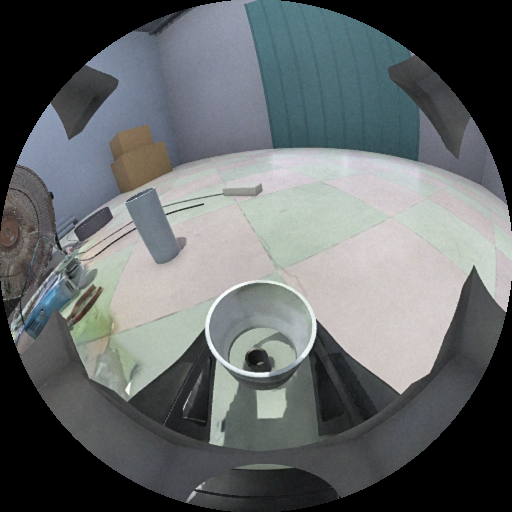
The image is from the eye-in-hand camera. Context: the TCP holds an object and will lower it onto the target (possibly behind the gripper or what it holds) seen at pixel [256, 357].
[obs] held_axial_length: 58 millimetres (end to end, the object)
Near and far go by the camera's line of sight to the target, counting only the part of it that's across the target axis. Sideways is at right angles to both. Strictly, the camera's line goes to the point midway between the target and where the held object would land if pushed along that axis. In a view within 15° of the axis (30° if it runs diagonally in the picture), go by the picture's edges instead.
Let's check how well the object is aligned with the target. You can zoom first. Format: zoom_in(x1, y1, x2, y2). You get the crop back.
zoom_in(220, 290, 330, 400)
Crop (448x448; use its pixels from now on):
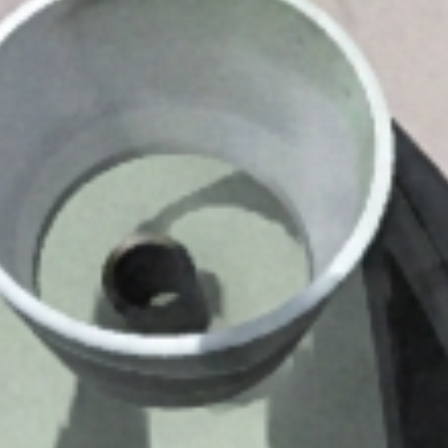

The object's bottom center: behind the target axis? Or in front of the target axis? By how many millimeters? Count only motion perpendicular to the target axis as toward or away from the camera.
3 mm in front

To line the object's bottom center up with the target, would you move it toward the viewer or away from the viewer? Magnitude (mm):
3 mm away

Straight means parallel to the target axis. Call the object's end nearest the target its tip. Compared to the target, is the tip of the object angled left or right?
Left.

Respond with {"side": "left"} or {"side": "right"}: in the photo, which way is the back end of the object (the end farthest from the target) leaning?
{"side": "right"}

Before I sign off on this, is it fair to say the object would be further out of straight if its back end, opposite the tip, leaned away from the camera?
No

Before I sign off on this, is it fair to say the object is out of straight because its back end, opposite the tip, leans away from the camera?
No

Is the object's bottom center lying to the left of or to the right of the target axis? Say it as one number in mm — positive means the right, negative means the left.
5
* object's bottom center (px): [173, 270]
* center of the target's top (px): [147, 274]
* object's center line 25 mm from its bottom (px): [170, 226]
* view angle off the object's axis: 17°
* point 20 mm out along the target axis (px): [129, 237]
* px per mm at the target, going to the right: 5.2
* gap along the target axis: 3 mm
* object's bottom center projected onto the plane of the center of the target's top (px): [175, 276]
